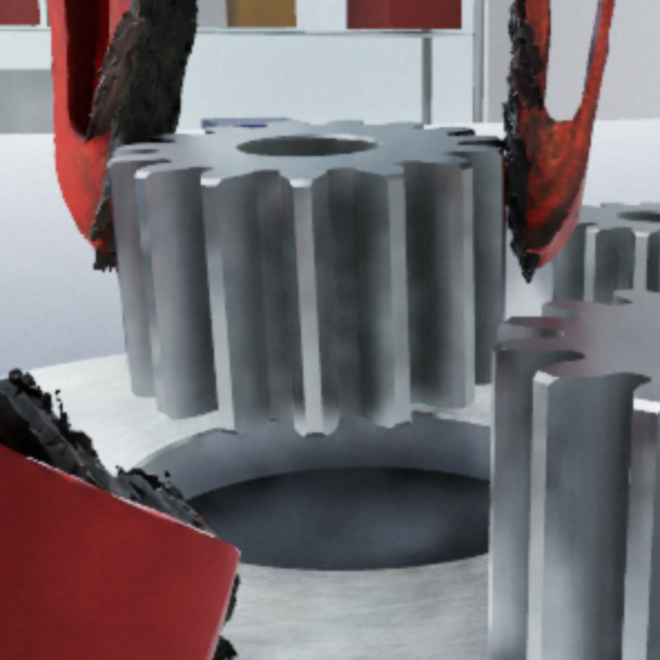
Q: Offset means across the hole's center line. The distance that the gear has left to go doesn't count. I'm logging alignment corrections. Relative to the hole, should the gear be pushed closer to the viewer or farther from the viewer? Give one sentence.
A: It should be pushed closer to the viewer.

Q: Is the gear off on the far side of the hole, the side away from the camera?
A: Yes

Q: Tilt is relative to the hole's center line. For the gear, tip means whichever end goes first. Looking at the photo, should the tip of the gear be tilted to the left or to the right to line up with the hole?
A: To the left.

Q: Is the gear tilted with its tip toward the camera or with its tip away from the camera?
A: It's tilted 4.0° with its tip away from the camera.

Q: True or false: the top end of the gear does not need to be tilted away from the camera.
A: False

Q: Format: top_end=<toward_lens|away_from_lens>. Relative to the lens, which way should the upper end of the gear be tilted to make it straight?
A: top_end=away_from_lens

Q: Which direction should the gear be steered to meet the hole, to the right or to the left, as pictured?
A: It should be steered to the right.

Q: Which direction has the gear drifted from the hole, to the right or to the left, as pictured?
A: It has drifted to the left.
